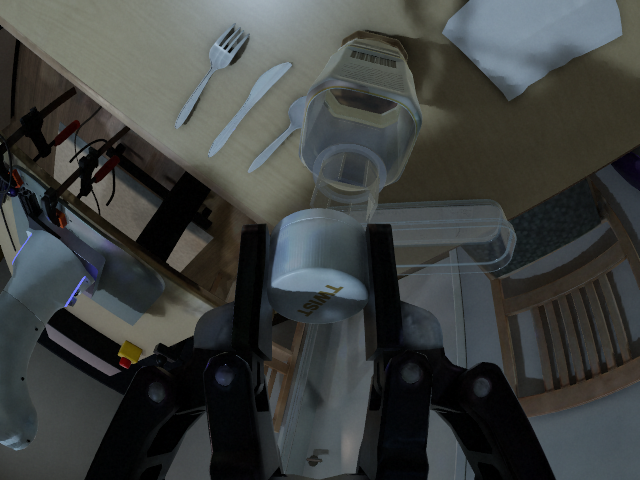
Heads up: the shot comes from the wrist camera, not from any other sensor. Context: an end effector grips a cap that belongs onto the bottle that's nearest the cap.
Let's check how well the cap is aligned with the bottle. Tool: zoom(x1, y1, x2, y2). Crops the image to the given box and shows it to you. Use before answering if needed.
zoom(240, 100, 480, 340)
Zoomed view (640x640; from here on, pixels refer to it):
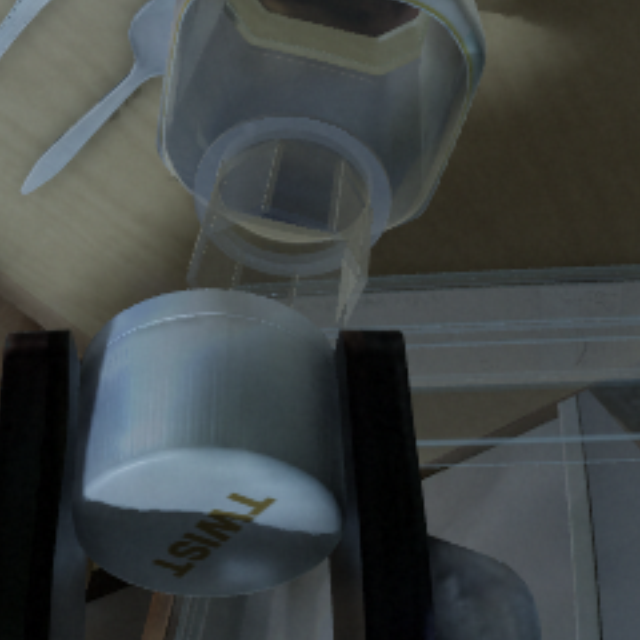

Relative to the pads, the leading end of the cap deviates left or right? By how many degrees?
right, 1°

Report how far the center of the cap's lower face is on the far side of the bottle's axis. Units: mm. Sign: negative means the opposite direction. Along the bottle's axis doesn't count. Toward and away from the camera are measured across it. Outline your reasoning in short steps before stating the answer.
Leading end at (208, 385), bottle at (274, 280)
Gap along the axis ≈ 24.9 mm
Pushed straight on, it lands at (240, 258)
Its miss has a component of 14.2 px closer to the camera
Scale that way ≈ 5.31 px/mm
Offset = 14.2 / 5.31 = 2.7 mm
So: -2.7

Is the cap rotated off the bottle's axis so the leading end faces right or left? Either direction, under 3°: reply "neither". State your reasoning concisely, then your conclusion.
Leading end at (208, 385)
20 mm back along its center line: (205, 524)
If it were straight, that would be at (173, 521)
The difference has a component of 32.2 px right
At about 9.33 px/mm, that's 32.2 / 9.33 = 3.5 mm
Its rear end leans asin(3.5 / 20) = 10° that way, so its leading end points left
So: left

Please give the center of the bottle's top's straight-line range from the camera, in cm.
12.4 cm

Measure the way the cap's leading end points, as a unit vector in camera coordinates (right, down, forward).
[0.01, -0.73, 0.68]

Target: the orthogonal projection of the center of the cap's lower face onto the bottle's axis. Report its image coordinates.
(248, 409)
